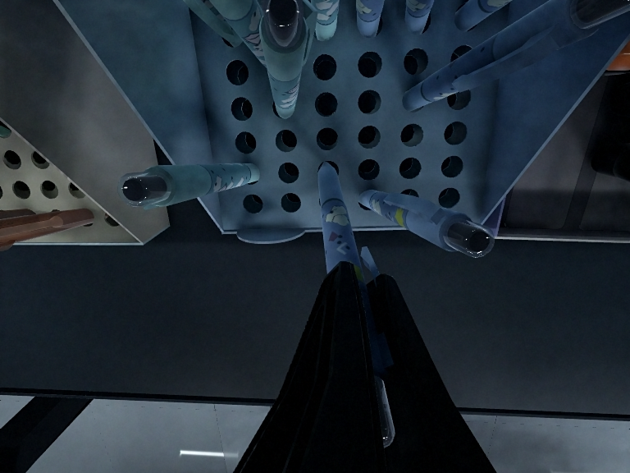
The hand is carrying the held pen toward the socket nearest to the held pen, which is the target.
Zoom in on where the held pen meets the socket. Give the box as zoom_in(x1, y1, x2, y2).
zoom_in(270, 110, 370, 210)
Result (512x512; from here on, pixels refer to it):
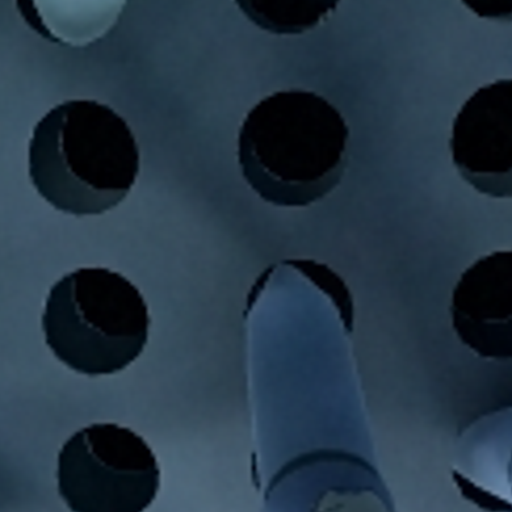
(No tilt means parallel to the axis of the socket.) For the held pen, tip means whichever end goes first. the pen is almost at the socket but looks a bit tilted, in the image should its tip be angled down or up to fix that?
its tip should be angled down.
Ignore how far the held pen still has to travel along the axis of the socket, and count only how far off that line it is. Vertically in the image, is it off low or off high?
High
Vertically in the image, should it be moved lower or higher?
Lower
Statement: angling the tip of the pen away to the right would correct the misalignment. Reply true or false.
true
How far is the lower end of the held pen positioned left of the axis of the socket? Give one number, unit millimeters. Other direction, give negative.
1.7
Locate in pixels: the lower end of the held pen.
(283,272)
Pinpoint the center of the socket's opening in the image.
(298,314)
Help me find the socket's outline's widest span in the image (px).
109 px
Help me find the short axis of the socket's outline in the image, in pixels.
108 px
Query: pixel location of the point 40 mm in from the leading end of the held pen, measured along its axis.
(315,448)
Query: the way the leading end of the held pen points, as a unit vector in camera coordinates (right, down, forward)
[-0.04, -0.56, 0.83]
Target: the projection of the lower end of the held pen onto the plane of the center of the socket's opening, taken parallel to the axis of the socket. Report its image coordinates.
(284,271)
